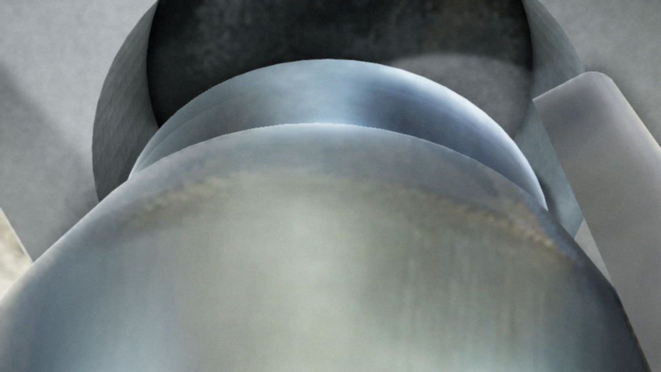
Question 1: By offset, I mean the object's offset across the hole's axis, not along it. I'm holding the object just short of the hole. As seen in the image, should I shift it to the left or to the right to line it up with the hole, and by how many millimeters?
To the right, 2 mm
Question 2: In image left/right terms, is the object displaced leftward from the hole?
Yes
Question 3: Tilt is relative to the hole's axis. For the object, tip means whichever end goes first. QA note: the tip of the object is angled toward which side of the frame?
Right
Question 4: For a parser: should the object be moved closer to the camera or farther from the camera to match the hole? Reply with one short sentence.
It should be moved closer to the camera.
